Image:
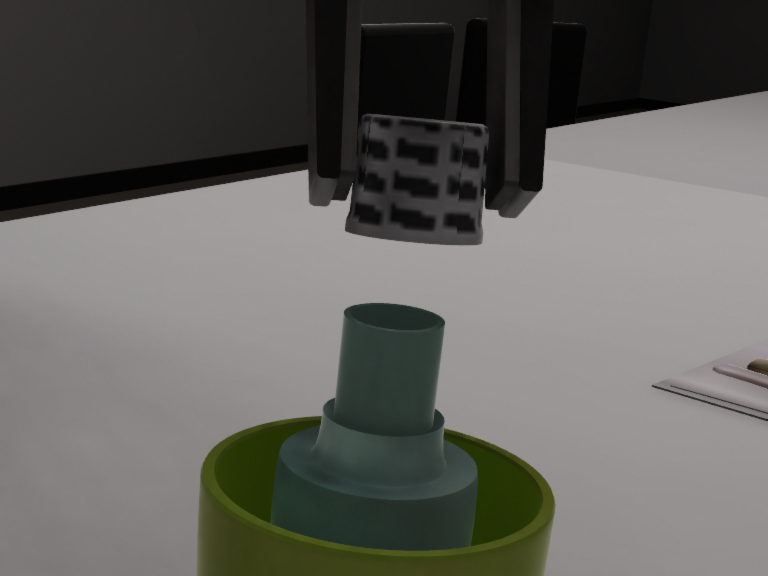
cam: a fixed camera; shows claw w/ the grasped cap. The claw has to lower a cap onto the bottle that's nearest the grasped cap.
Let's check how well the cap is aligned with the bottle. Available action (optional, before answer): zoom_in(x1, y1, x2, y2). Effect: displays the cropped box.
zoom_in(260, 110, 580, 430)
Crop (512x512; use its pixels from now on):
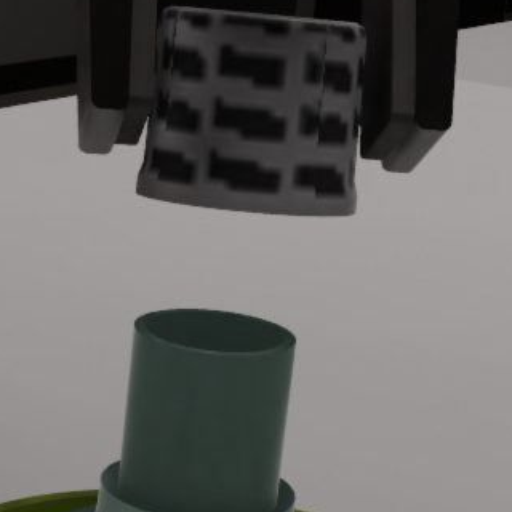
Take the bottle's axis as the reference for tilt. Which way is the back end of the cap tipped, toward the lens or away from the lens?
Away from the lens
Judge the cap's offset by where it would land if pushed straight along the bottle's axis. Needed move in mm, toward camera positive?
7 mm
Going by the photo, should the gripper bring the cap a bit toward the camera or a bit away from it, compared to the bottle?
A bit toward the camera, 7 mm.
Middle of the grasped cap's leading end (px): (245, 202)
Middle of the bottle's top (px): (215, 330)
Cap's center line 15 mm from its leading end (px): (257, 81)
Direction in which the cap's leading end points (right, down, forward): [-0.09, 0.99, 0.13]
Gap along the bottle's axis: 15 mm
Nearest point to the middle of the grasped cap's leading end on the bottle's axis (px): (227, 211)
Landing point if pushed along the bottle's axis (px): (233, 318)
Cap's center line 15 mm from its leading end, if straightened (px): (258, 82)
